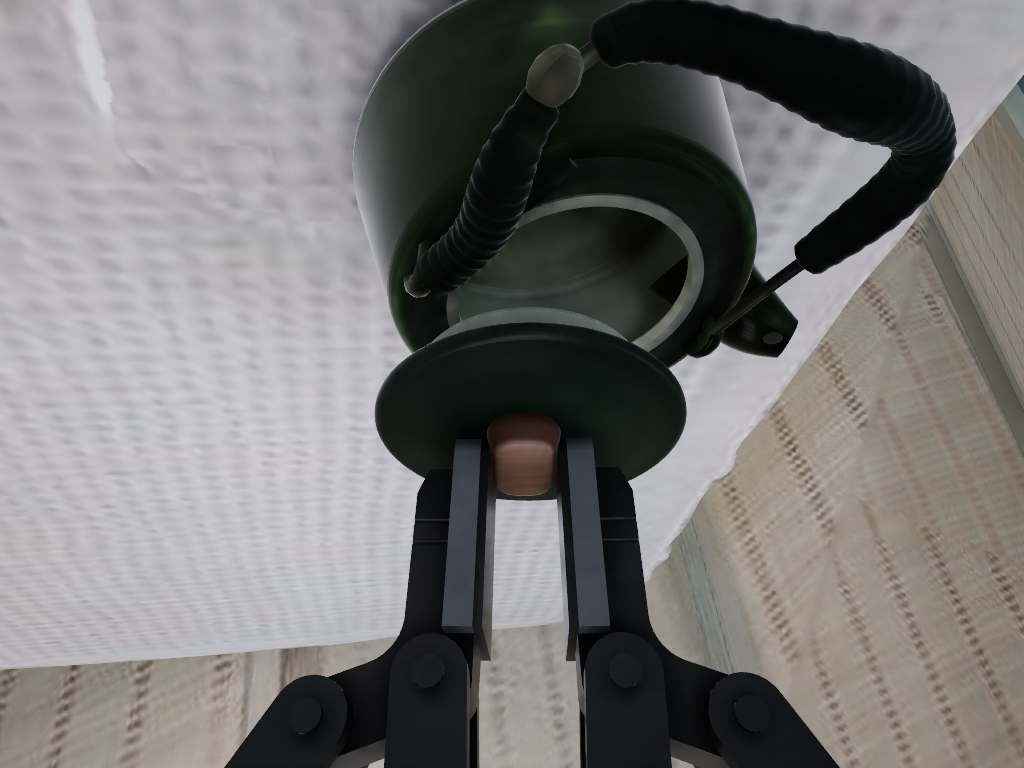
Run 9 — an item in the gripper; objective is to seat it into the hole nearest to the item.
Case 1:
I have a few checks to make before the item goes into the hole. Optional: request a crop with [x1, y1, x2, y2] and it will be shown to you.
[200, 0, 820, 620]
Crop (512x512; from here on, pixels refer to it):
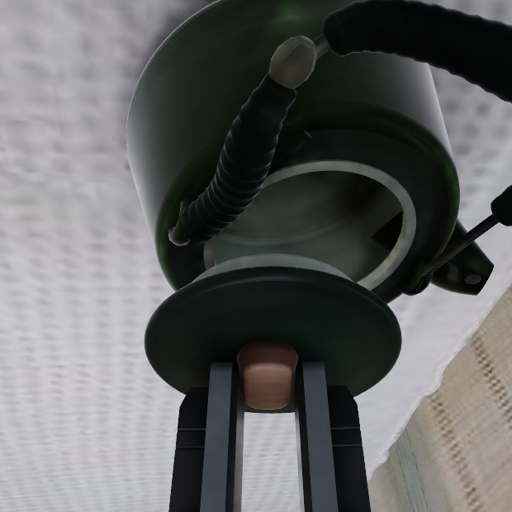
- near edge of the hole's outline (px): (297, 174)
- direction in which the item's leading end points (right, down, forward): [0.01, -0.81, 0.59]
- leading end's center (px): (272, 313)
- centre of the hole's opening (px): (310, 249)
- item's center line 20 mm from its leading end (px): (272, 382)

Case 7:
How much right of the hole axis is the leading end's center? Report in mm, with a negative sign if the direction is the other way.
-13.9
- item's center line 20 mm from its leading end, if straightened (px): (285, 380)
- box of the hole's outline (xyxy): [214, 171, 406, 310]
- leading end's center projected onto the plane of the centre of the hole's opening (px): (260, 256)
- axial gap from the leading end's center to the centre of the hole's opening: 20.1 mm

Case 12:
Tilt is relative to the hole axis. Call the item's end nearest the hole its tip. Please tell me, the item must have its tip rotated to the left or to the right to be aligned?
To the left.

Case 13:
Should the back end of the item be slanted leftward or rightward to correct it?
It should be slanted rightward.
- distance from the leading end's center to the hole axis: 14.1 mm
